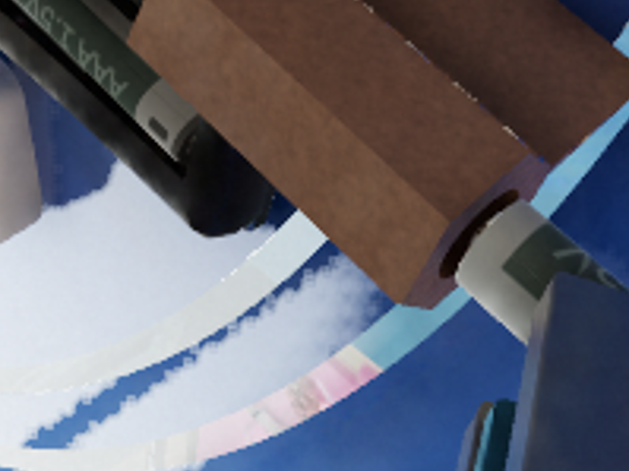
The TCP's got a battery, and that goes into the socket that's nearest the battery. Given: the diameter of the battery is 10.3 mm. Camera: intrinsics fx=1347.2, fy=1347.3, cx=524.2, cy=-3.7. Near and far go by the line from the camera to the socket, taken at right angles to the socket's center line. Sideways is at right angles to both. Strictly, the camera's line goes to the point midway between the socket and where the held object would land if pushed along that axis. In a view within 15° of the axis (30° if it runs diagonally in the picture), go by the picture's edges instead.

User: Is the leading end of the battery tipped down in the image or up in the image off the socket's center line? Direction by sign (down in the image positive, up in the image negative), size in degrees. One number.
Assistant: 1
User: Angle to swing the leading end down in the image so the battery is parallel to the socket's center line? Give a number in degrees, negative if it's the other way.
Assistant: -1
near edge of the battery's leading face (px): [471, 223]
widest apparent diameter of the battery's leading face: 106 px
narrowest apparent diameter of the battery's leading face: 24 px
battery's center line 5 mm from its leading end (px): [519, 265]
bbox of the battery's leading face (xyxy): [445, 191, 515, 273]
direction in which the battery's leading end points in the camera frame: [-0.75, -0.59, 0.31]
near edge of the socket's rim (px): [468, 223]
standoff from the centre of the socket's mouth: 1.9 mm
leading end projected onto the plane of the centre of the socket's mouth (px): [467, 219]
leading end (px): [480, 232]
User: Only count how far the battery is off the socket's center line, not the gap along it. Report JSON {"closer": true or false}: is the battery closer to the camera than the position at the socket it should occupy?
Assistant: {"closer": true}
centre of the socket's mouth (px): [479, 234]
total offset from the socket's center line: 7.4 mm
